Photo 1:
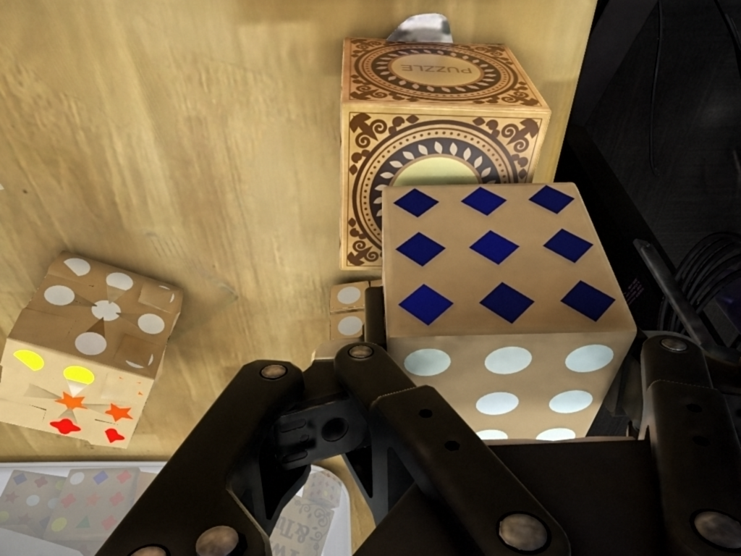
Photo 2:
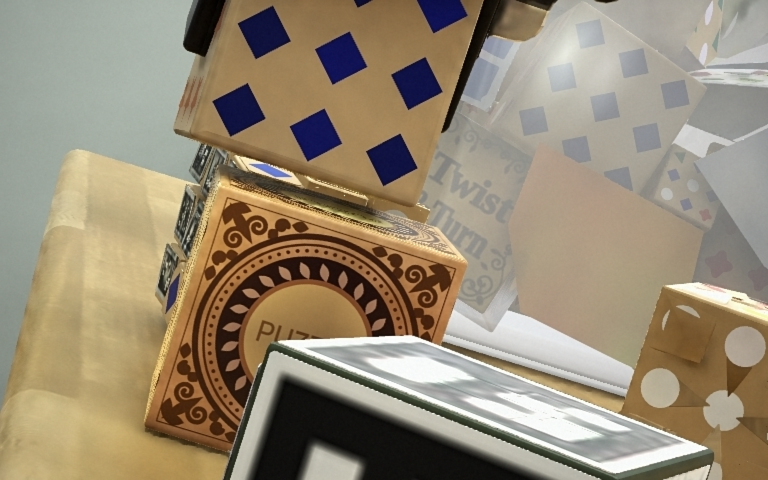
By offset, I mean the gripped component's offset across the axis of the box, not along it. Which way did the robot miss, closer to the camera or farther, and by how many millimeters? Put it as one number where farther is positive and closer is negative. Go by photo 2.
+16 mm
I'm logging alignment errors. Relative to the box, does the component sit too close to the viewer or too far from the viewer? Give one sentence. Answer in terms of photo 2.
It sits too far from the viewer.
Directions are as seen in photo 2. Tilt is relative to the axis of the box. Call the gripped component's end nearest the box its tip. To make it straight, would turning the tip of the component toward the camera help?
No
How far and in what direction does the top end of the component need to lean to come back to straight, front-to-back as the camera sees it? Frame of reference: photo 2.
5° toward the camera
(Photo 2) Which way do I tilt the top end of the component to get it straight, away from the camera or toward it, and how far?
Toward the camera, 5 degrees
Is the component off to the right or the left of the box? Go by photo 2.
It's off to the left.
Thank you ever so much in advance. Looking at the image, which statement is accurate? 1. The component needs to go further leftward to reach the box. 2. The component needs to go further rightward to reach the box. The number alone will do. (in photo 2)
2
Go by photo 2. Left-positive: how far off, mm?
14 mm
